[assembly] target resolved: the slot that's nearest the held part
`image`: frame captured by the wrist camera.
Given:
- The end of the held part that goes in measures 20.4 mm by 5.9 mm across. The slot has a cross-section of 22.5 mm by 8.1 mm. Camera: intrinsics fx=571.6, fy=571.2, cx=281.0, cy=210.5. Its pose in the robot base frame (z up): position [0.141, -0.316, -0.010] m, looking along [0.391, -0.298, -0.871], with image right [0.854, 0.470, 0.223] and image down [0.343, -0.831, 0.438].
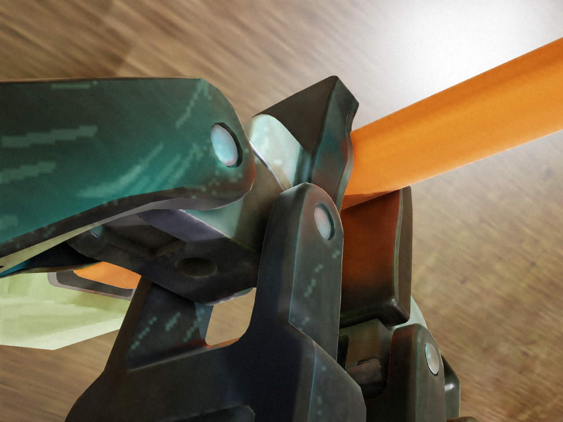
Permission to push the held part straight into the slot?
No. Swing the held part's rear end 3.5 degrees toward the camera, pivoting on its leading end. Then push it straight in.

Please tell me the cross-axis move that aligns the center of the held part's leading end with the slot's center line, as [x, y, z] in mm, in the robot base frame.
[0.1, -0.1, 0.1]

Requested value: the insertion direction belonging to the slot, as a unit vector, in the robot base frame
[-0.34, -0.79, -0.51]
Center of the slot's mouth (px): [97, 275]
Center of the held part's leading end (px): [100, 273]
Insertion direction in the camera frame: [-0.78, 0.31, 0.54]
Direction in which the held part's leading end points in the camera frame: [-0.81, 0.32, 0.49]
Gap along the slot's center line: 1.6 mm
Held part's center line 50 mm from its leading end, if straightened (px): [247, 212]
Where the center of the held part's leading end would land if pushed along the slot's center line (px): [96, 274]
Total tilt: 3.5 degrees
